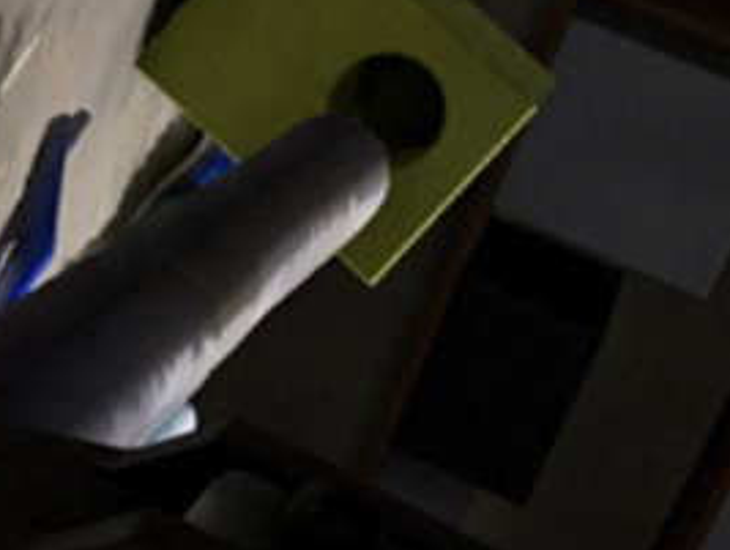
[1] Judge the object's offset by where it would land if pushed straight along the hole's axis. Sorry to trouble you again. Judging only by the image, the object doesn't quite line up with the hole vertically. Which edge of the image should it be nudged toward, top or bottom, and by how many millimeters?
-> Top, 4 mm
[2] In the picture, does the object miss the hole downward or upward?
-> It misses downward in the picture.
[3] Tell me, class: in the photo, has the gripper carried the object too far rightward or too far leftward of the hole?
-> It has carried it too far leftward.
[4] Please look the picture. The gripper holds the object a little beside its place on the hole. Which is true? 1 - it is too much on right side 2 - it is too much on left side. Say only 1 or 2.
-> 2
